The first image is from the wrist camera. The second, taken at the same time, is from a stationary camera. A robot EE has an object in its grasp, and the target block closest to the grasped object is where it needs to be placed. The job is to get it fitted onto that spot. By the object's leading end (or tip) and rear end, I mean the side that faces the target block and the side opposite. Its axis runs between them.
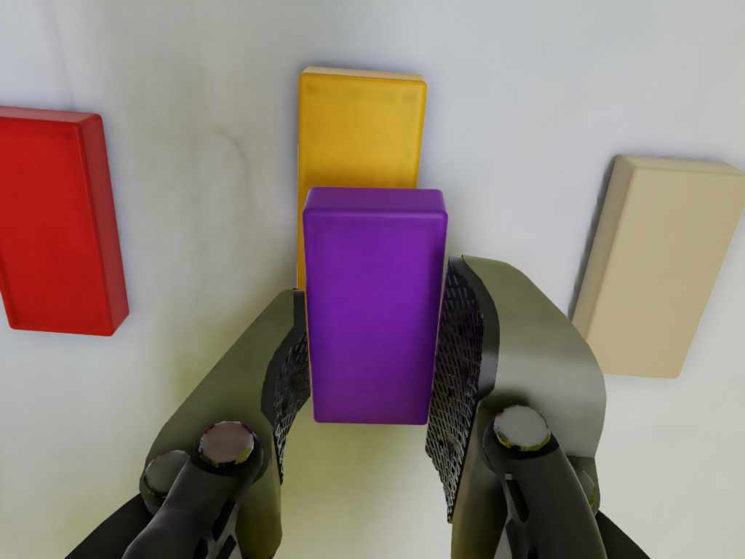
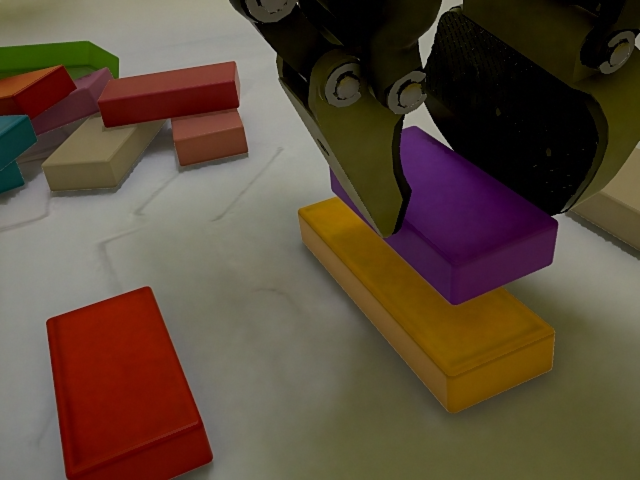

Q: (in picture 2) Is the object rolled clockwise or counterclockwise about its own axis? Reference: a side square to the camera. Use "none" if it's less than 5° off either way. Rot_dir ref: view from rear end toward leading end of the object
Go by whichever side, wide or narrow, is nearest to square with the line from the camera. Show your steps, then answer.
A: Across its leading end, its midline runs from (383, 242) to (477, 207)
Square to the camera, that would run from (375, 223) to (489, 225)
So it's rolled about 35° counterclockwise
Answer: counterclockwise

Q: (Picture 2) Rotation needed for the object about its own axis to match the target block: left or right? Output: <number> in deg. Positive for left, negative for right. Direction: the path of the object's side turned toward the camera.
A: +3

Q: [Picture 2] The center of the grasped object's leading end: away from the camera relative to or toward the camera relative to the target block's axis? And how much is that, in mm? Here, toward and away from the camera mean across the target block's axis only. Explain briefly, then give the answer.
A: Picture 2: leading end at (431, 224), target block at (404, 258)
Picture 1: leading end at (373, 300), target block at (353, 259)
Let g be the gap along the axis, d the offset away from picture 2's camera, and s the offset to the right in picture 2
s ≈ 7.6 mm
In picture 2 it looks 8.5 mm out along the axis: 0.83 g + 0.56 d - 0.01 s = 8.5
In picture 1 it looks 9.3 mm out along the axis: 0.43 g - 0.82 d + 0.39 s = 9.3
Solving: g = 11.5 mm, d = -1.7 mm
Answer: toward, 1.7 mm

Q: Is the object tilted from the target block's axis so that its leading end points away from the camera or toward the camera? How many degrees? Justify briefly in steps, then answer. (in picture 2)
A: If it were straight, the object would be seen about 58° from end-on
It's seen about 55° from end-on
Its rear end leans 58 - 55 = 3° toward the camera, so its leading end points away from the camera
Answer: away, 3°

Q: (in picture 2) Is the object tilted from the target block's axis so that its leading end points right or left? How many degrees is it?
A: left, 3°

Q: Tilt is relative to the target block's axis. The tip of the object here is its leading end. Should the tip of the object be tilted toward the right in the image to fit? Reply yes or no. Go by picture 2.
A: yes
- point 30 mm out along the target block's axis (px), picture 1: (345, 320)
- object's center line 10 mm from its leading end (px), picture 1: (372, 324)
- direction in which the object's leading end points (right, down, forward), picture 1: [0.02, -0.53, 0.85]
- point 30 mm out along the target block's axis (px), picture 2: (397, 160)
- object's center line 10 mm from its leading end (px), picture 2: (432, 192)
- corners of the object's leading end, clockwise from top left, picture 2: (329, 190), (415, 161), (555, 265), (453, 309)
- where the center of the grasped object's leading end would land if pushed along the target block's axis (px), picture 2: (433, 260)
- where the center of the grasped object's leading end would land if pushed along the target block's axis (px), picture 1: (374, 278)
